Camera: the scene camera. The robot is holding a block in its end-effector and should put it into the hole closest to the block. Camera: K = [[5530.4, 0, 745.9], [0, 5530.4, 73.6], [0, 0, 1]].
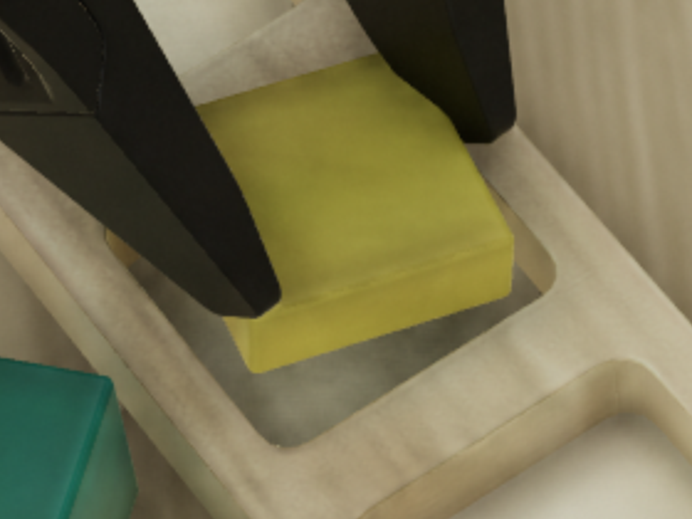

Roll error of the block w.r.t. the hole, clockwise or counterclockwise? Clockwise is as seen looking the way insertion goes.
Clockwise
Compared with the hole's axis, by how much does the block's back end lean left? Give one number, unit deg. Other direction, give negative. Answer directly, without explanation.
-7
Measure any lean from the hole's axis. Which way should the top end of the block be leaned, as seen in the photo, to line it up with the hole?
Left
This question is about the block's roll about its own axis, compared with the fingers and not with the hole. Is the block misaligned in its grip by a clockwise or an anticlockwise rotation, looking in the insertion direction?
Clockwise
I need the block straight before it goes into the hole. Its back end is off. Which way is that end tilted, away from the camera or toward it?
Away from the camera.
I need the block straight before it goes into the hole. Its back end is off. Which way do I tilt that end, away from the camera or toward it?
Toward the camera.
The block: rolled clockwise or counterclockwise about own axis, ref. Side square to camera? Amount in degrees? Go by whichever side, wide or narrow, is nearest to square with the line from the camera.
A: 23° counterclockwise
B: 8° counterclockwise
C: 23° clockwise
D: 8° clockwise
A
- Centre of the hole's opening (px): (329, 250)
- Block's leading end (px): (331, 237)
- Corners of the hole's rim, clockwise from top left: (89, 224), (377, 51), (571, 277), (279, 460)
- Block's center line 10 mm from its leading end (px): (332, 180)
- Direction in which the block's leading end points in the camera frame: [-0.07, 0.65, 0.75]
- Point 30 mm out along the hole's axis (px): (304, 101)
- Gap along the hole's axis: 4 mm
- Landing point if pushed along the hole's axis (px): (333, 254)
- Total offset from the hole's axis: 1 mm
